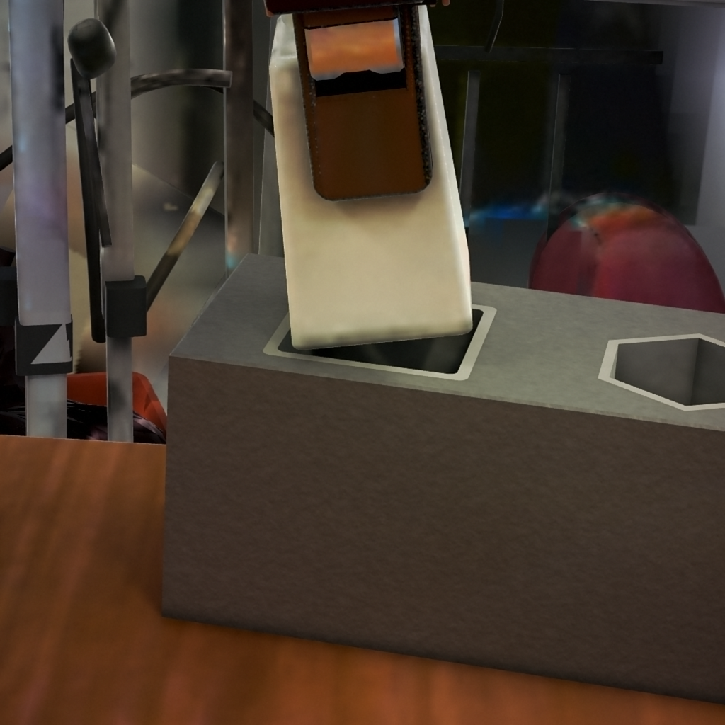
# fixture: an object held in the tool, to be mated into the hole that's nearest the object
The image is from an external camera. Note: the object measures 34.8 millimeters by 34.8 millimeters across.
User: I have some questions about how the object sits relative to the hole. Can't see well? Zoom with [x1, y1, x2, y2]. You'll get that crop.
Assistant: [260, 90, 600, 430]
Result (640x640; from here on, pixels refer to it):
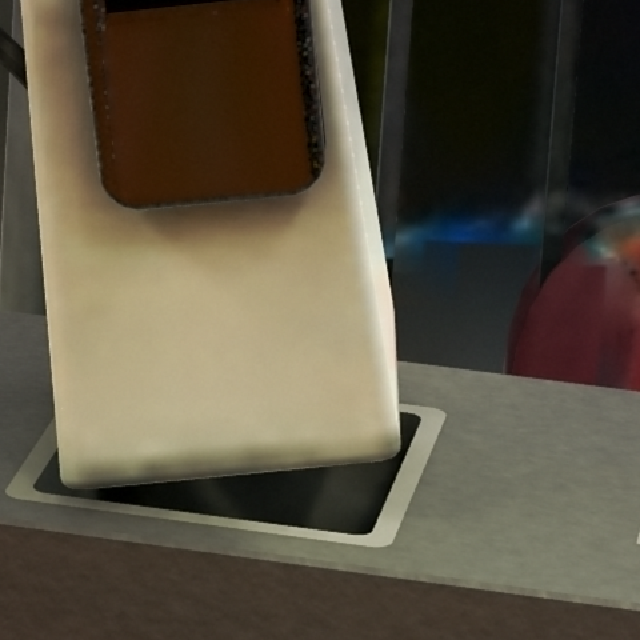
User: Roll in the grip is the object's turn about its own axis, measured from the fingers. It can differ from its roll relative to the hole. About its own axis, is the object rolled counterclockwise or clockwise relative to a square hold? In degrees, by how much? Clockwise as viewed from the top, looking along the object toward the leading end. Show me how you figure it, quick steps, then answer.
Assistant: Across its leading end, its midline runs from (69, 420) to (398, 388)
Square in the fingers, that would run from (69, 421) to (398, 387)
So it's rolled about 1° clockwise
Answer: clockwise, 1 degree
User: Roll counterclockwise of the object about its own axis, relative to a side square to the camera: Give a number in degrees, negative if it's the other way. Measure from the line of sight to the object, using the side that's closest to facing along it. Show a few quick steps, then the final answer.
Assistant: Across its leading end, its midline runs from (69, 420) to (398, 388)
Square to the camera, that would run from (69, 425) to (398, 383)
So it's rolled about 4° clockwise
Answer: -4
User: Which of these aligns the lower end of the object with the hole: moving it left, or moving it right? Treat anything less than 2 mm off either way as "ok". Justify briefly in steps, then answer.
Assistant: Leading end at (233, 404), hole at (232, 451)
Gap along the axis ≈ 5.2 mm
Pushed straight in, it lands at (230, 450)
Its miss has a component of 1.9 px left
Scale that way ≈ 9.48 px/mm
Offset = 1.9 / 9.48 = 0.2 mm
Answer: ok
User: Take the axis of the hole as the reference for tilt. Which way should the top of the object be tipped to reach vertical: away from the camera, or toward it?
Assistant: away
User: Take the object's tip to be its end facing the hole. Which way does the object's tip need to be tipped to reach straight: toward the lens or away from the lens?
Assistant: Toward the lens, by 5°.
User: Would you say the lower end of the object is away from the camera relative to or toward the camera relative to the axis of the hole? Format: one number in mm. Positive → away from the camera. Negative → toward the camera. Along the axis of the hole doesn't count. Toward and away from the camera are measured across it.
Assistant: 0.4
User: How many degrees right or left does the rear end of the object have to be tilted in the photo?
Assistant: 10° right.
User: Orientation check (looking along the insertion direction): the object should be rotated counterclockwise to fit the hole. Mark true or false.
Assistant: False
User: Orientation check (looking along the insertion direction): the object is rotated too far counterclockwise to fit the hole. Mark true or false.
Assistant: True
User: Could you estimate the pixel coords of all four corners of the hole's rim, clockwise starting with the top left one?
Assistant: (106, 373), (423, 414), (370, 537), (29, 491)
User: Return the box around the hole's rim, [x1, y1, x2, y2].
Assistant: [29, 373, 423, 537]
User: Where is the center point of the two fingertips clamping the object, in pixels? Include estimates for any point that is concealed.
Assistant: (221, 124)
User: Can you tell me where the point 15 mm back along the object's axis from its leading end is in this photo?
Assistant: (217, 274)
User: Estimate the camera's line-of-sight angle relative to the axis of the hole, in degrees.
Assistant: 68 degrees
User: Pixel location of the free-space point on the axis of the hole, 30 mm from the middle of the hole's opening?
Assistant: (250, 181)
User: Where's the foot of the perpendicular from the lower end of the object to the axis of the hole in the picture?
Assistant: (235, 406)
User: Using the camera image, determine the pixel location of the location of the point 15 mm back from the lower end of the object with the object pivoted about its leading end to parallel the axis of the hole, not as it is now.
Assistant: (242, 269)
